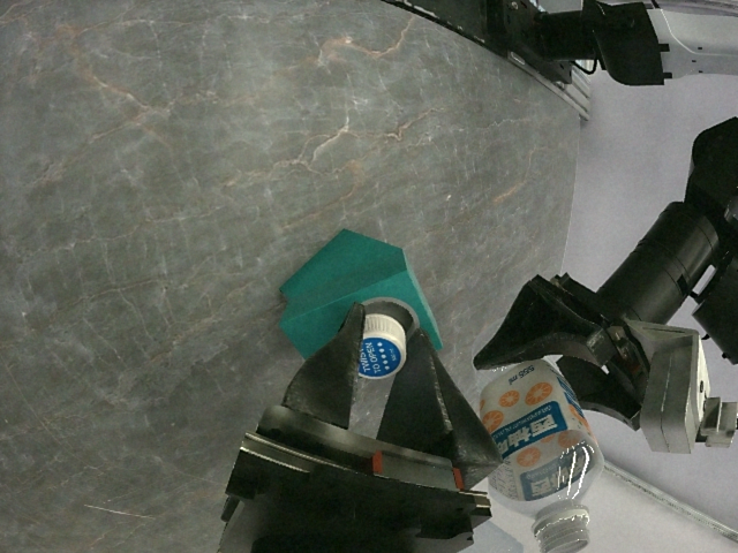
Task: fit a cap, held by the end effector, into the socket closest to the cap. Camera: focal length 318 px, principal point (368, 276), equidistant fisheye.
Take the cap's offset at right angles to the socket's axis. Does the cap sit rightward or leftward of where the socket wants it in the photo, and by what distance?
Leftward, 4 mm
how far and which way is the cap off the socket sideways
4 mm left
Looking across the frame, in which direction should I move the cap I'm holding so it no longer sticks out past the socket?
To the right.
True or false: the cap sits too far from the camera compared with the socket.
True
